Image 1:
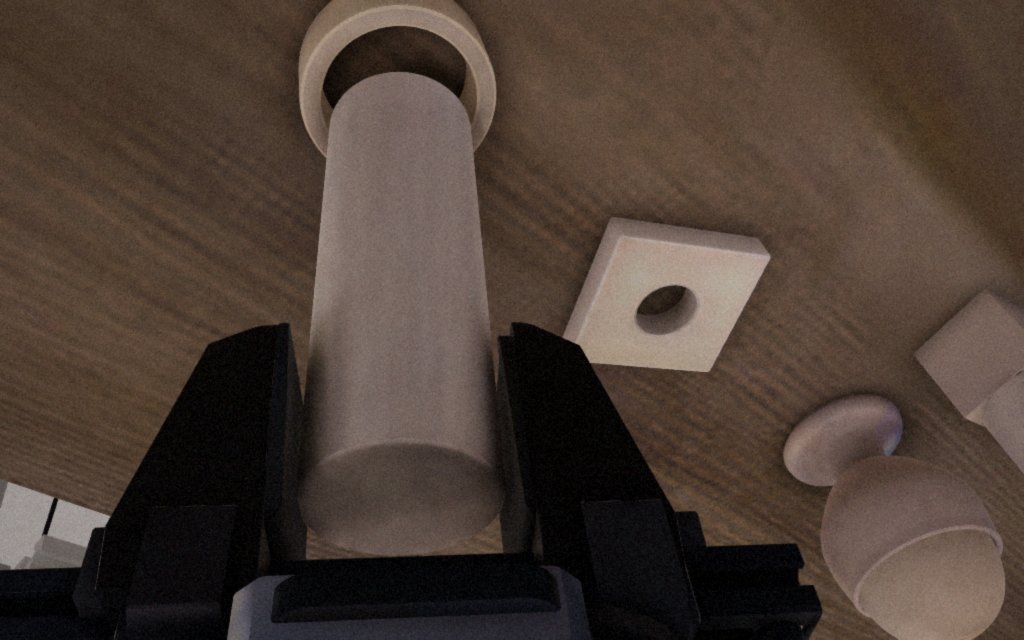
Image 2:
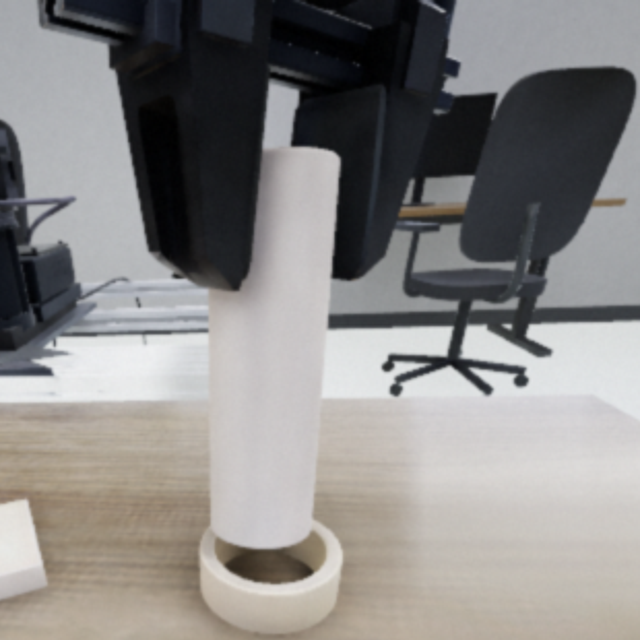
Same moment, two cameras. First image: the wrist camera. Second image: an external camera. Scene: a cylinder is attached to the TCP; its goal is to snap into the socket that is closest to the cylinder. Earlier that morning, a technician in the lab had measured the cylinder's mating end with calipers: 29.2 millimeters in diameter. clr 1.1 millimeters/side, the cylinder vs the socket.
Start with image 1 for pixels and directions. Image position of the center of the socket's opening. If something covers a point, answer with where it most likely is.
(400, 103)
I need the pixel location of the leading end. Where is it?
(400, 133)
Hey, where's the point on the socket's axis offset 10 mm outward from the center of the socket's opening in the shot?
(405, 125)
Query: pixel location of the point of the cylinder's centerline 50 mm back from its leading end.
(402, 302)
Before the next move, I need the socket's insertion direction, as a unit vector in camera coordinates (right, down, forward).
[-0.19, -0.63, 0.75]
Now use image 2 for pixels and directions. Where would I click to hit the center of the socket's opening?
(269, 544)
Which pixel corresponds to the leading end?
(260, 524)
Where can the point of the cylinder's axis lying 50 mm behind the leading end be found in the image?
(265, 348)
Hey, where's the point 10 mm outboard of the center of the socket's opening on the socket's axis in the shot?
(271, 516)
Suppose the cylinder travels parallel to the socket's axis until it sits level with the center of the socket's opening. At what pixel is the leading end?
(259, 536)
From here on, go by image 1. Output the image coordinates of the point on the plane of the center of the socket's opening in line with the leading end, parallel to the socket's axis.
(398, 124)
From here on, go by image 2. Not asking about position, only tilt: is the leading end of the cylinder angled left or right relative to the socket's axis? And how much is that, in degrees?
0°
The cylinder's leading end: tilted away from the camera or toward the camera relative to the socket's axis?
toward
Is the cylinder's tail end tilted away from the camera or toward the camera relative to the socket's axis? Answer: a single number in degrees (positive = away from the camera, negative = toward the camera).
8
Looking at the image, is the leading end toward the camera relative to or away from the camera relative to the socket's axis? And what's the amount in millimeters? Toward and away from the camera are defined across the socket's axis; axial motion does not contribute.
away, 4 mm
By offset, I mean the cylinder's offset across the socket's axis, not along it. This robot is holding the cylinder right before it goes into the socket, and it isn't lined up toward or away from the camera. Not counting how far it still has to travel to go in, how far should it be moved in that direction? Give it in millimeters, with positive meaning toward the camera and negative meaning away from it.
+4 mm
